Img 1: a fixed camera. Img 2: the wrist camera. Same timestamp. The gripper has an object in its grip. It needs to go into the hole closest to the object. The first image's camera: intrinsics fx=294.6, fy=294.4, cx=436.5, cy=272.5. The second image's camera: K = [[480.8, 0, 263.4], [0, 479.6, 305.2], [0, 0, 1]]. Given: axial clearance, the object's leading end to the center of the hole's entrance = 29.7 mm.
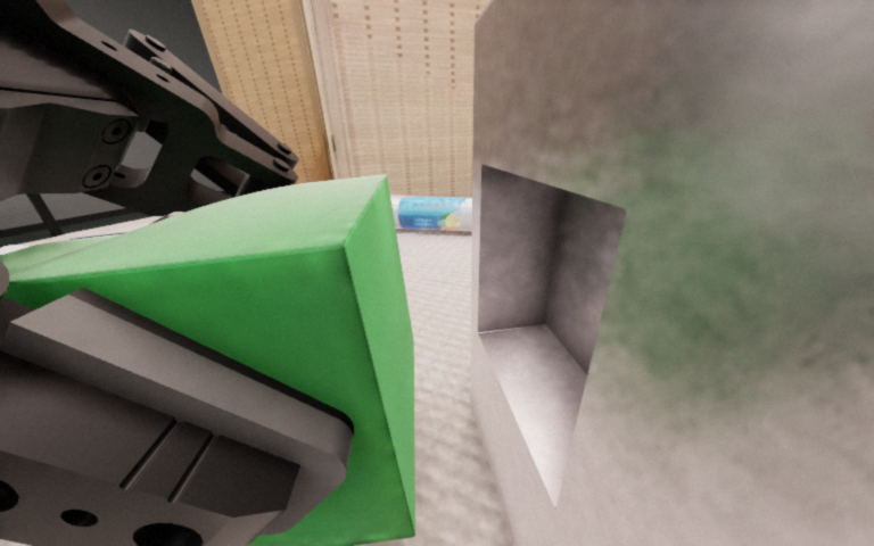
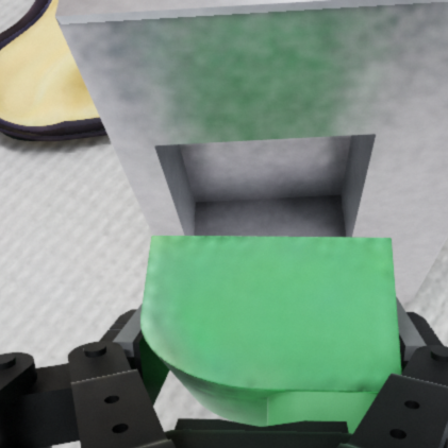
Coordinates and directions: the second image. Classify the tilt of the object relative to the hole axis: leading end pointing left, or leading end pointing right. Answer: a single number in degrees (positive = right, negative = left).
3.8
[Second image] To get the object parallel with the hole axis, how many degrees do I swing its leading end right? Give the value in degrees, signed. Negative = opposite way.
-3.8
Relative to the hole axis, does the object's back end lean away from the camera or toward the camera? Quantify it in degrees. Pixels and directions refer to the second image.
away, 3.2 deg
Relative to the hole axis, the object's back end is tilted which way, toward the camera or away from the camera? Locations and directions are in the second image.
away
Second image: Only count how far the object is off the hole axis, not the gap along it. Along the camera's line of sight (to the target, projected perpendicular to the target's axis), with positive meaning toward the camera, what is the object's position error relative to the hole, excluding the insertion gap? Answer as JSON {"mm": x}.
{"mm": -1.0}
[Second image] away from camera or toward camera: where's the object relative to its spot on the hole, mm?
away from camera, 1.0 mm
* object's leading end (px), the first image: [398, 320]
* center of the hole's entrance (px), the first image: [511, 304]
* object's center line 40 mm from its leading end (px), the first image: [238, 340]
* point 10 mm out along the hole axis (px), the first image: [474, 308]
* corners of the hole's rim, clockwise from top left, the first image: [481, 163], [626, 209], [555, 509], [477, 332]
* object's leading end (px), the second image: [272, 285]
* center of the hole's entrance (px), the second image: [268, 208]
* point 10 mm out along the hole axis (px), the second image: [269, 232]
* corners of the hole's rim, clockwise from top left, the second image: [154, 145], [376, 133], [348, 252], [193, 260]
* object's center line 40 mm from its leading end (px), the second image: [269, 411]
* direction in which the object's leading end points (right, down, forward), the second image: [0.03, -0.93, 0.37]
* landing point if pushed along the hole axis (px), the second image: [268, 210]
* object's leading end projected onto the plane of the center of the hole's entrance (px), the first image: [511, 308]
